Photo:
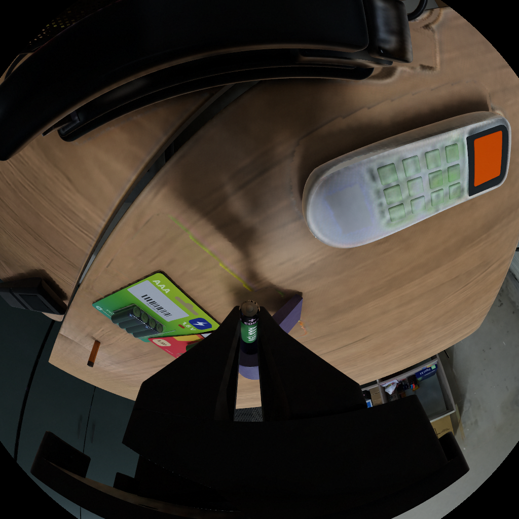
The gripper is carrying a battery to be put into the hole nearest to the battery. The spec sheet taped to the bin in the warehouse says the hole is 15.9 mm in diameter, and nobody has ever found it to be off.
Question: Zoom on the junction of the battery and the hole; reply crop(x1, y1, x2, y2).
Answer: crop(190, 290, 290, 390)
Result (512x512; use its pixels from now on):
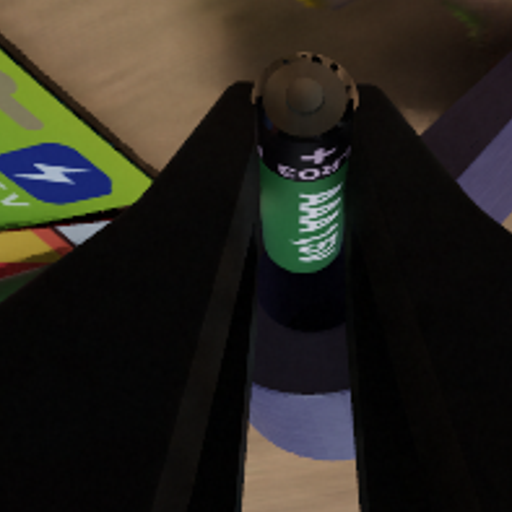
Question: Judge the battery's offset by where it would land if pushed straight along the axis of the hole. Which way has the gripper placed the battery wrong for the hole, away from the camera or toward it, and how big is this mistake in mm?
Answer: Away from the camera, 3 mm.
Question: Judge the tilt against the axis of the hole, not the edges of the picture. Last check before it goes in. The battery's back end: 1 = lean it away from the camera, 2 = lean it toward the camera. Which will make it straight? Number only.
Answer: 1
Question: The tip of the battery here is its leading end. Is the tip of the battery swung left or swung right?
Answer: It's swung left.
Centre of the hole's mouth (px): (312, 278)
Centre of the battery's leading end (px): (302, 236)
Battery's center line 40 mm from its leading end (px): (304, 112)
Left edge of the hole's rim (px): (255, 292)
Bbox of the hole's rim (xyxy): [253, 226, 371, 331]
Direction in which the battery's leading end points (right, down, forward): [-0.05, 0.62, 0.79]
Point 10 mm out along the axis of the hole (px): (303, 246)
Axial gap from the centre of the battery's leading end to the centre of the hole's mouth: 8 mm
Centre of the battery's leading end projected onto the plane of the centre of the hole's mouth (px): (309, 261)
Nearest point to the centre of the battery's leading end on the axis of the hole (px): (305, 254)
